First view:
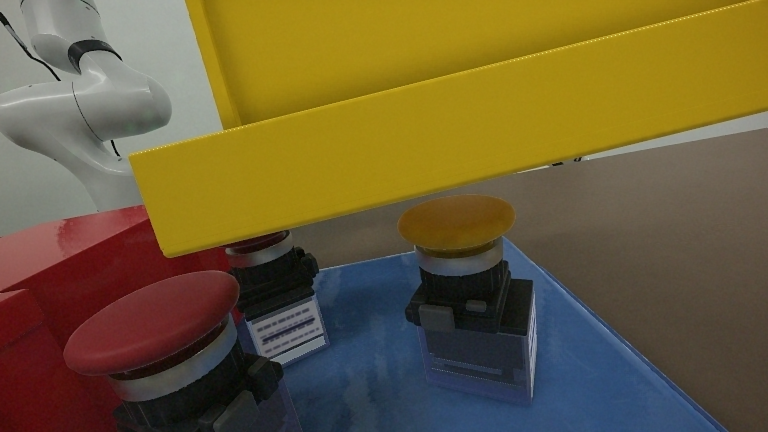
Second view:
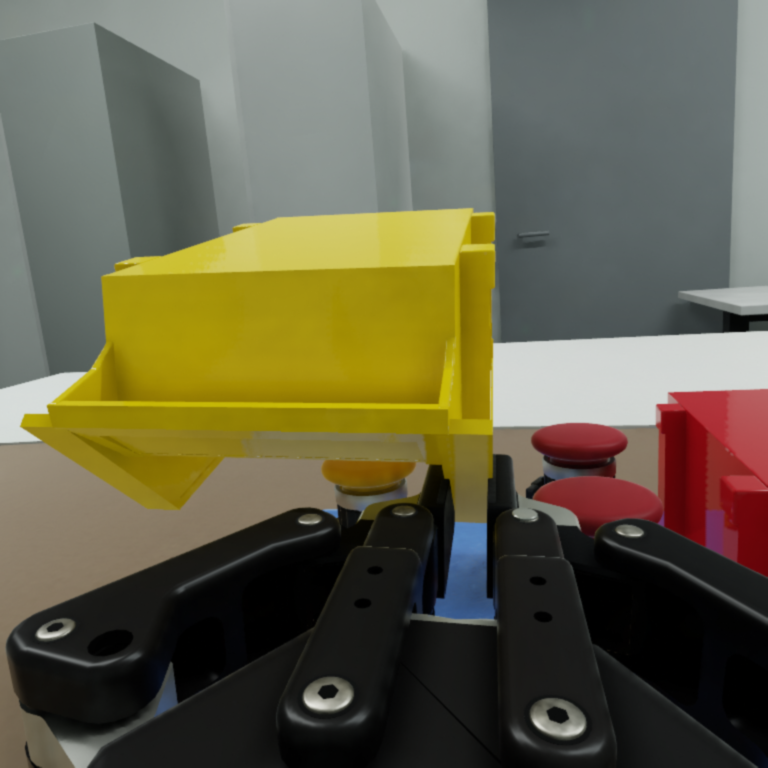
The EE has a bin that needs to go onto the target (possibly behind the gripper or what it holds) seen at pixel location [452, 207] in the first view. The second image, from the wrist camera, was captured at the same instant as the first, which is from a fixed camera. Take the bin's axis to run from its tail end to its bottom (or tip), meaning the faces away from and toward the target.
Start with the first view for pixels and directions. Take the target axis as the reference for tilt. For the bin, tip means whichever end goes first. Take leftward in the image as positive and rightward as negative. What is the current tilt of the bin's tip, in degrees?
-5°
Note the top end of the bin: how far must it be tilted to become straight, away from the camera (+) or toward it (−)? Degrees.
-8°
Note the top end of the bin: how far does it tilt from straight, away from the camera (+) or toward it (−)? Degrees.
8°
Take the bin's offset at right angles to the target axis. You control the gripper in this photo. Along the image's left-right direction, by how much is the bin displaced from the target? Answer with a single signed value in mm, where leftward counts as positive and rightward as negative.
-2.6 mm
